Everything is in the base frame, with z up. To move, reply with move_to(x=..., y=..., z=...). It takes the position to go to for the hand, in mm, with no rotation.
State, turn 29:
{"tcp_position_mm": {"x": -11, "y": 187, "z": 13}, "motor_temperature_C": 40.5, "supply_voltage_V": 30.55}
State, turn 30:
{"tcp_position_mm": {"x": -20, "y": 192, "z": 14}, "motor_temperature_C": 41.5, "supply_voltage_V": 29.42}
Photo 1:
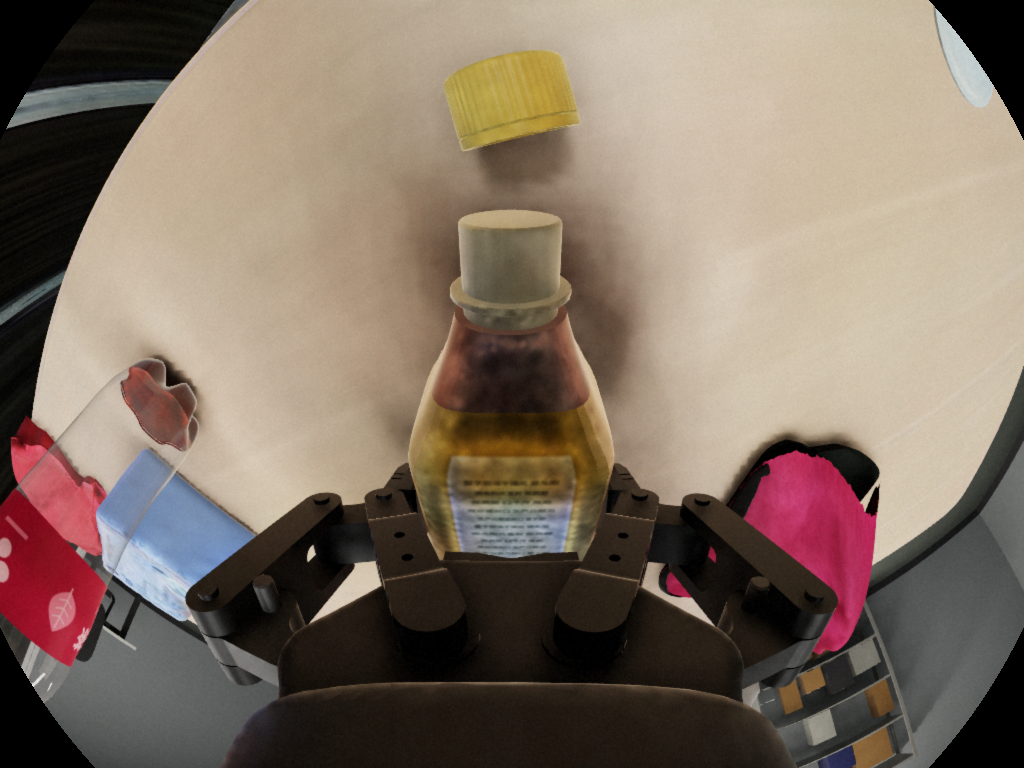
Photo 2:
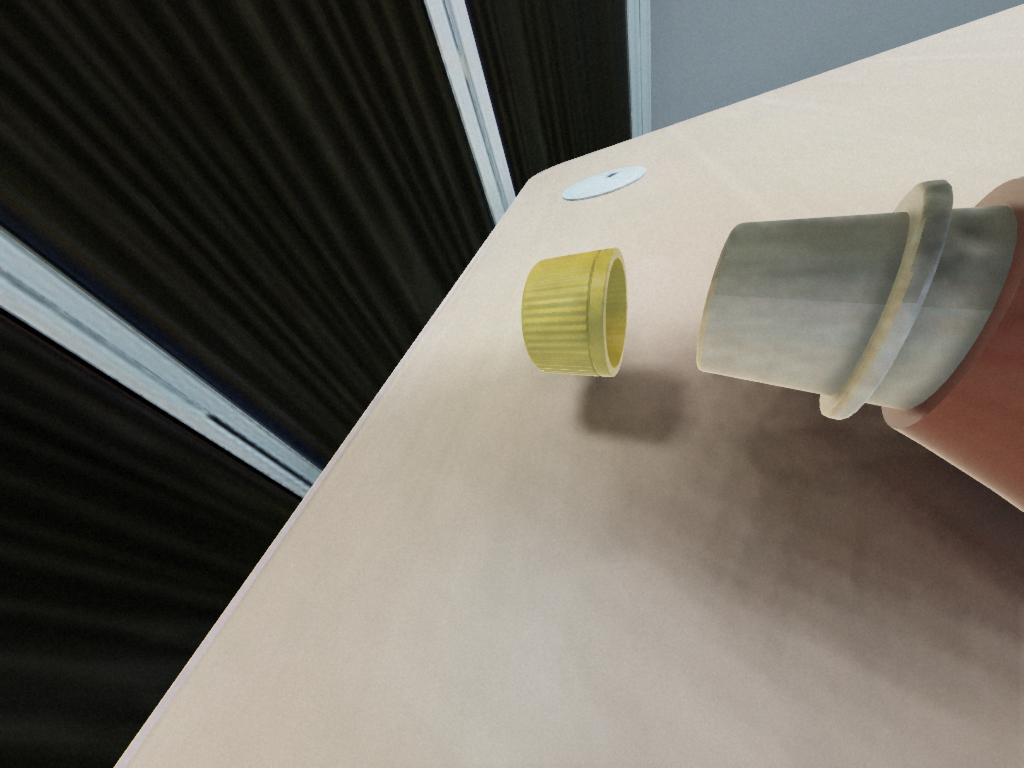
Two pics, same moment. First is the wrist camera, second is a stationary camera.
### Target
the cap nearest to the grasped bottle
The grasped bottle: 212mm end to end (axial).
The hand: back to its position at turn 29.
move_to(x=-11, y=187, z=13)
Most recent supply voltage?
29.42 V
